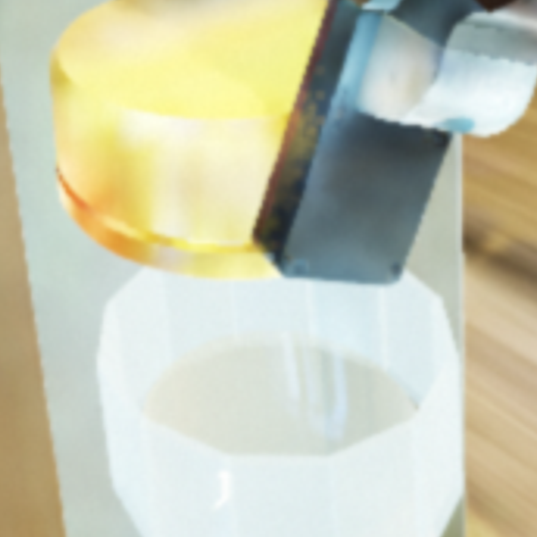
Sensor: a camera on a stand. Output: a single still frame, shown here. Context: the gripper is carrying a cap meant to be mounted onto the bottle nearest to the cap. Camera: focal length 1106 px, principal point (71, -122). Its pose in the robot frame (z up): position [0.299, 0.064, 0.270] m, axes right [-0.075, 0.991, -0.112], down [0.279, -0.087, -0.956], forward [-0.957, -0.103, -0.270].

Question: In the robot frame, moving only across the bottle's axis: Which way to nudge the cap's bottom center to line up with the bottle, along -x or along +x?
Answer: +x
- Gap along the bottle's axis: 6.1 mm
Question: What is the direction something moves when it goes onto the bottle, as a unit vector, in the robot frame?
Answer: [0.00, 0.00, -1.00]
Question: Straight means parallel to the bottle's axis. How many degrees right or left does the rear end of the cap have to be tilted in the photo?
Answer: 2° left.
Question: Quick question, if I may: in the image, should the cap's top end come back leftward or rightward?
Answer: It should come back 2° leftward.
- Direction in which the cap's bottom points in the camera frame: [0.08, 0.96, 0.26]
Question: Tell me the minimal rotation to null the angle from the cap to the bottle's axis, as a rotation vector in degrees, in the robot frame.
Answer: [2, 1, 0]
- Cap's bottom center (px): (223, 179)
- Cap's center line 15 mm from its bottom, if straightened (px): (216, 94)
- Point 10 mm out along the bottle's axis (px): (266, 265)
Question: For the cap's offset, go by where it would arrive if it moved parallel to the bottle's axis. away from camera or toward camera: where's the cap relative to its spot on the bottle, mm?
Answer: away from camera, 27.9 mm
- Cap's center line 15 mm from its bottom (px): (219, 93)
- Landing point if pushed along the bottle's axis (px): (226, 213)
